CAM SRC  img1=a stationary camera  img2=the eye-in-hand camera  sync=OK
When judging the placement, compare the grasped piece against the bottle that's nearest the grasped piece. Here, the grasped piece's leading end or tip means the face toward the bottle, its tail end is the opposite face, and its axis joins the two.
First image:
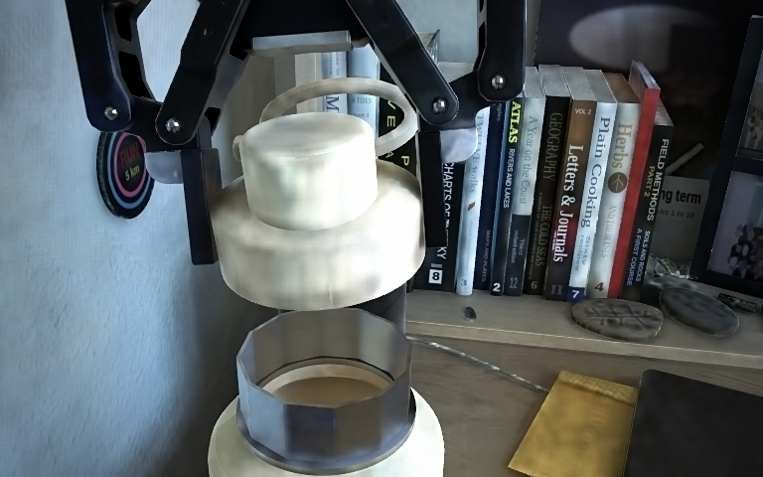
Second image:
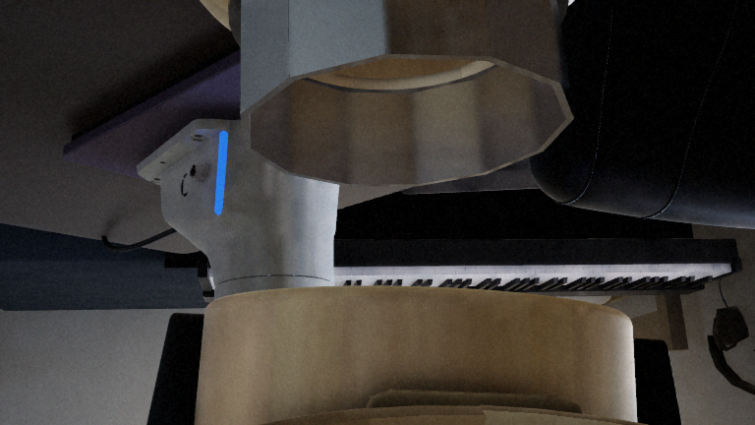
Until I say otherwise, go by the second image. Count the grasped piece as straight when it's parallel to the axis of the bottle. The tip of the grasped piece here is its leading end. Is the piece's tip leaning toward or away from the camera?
It's leaning toward the camera.

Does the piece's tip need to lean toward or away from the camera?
It needs to lean away from the camera.

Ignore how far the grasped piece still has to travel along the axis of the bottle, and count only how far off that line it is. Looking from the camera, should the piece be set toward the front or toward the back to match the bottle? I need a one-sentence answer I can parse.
It should be set toward the back.

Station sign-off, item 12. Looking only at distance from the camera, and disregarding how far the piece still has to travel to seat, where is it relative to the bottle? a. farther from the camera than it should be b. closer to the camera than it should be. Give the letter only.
b

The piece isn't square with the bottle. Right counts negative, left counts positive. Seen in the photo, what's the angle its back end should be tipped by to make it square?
-5°

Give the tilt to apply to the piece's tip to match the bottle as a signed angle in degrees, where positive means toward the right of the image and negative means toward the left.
-5°
